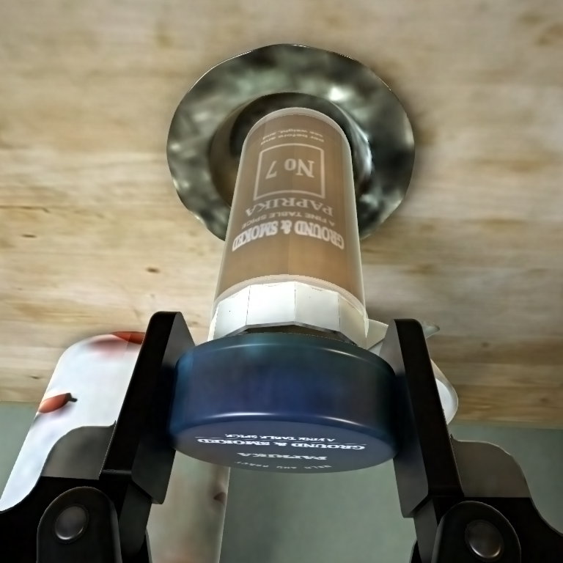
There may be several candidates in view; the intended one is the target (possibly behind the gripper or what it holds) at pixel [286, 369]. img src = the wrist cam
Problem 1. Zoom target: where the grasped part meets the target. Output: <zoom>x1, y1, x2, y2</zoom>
<zoom>130, 150, 450, 470</zoom>
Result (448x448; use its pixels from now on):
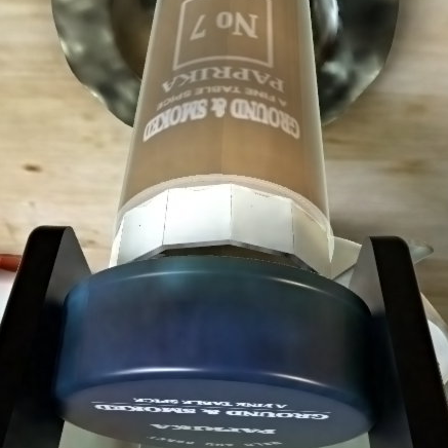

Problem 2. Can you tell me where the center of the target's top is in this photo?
(219,307)

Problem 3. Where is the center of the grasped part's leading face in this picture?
(216,324)

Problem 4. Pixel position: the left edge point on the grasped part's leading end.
(66,316)

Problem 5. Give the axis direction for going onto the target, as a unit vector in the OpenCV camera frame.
[0.04, -0.76, 0.65]

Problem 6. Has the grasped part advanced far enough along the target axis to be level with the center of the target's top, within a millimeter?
No

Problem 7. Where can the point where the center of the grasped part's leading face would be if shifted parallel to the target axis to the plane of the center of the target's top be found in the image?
(218,271)

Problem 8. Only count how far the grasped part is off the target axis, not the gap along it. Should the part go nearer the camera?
No

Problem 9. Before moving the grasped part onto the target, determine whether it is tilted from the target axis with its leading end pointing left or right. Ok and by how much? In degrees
0 degrees

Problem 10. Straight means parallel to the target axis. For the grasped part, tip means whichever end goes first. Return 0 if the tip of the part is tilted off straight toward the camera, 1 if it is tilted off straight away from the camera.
0

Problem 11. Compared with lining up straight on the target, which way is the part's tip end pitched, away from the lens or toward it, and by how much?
Toward the lens, 7°
